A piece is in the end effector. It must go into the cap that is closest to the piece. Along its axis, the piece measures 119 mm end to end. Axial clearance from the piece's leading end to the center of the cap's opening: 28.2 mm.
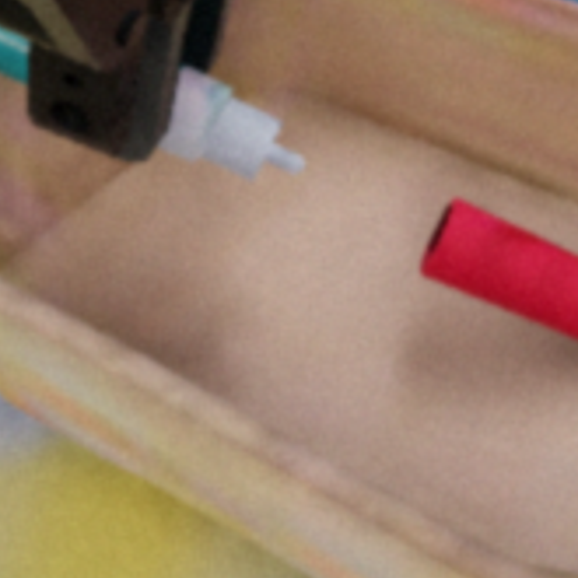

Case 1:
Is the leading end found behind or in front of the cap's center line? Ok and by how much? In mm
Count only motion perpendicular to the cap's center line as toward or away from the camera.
Can't tell exactly from this view: probably between 16 mm in front and 5 mm behind. I'd look again from closer, or from another side.
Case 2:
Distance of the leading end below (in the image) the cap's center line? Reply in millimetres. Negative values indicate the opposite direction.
-1
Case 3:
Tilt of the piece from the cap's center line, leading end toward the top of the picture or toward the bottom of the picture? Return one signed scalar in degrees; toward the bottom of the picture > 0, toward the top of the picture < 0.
1
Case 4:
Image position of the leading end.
[304, 168]
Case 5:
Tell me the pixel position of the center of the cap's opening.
[437, 235]
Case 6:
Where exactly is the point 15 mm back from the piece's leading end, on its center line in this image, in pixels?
[229, 133]
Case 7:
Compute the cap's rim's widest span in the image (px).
72
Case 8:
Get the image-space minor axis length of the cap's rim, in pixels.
10
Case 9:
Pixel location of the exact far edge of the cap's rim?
[433, 233]
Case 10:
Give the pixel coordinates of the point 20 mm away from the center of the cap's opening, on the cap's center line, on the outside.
[341, 191]
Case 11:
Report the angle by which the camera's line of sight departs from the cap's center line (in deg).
82
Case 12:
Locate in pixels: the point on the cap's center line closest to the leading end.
[301, 173]
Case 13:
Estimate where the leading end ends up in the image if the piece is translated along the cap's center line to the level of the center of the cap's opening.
[440, 231]
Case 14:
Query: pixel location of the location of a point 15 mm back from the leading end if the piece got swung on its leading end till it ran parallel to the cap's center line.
[229, 134]
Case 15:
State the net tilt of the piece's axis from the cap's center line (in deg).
2
